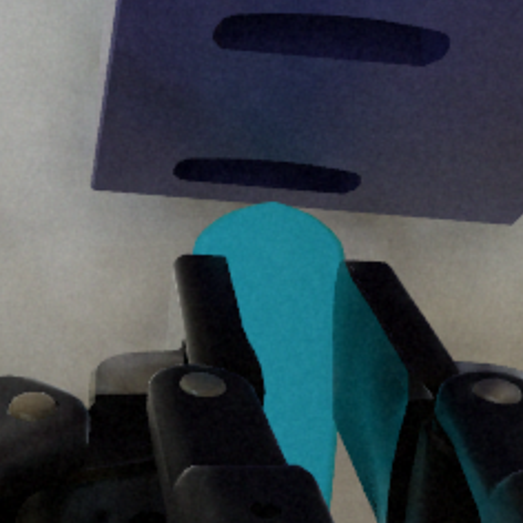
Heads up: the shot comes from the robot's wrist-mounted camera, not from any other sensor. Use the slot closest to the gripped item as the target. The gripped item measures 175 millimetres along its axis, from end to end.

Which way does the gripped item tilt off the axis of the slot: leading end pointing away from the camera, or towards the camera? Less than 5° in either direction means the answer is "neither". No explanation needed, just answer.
towards
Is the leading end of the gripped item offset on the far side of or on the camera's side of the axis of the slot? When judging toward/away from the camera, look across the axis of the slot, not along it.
far side
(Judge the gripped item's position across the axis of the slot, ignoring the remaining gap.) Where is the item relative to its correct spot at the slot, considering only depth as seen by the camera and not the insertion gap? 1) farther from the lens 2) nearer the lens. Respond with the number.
1
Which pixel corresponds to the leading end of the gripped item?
[269, 204]
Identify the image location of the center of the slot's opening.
[267, 174]
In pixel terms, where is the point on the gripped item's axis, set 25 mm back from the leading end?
[268, 376]
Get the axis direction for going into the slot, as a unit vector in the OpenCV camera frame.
[0.08, -0.93, 0.36]
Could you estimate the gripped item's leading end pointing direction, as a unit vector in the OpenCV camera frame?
[0.04, -0.99, 0.15]
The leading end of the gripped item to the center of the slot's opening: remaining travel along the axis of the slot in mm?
3.1 mm
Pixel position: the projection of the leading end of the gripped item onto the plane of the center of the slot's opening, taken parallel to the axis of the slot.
[270, 185]
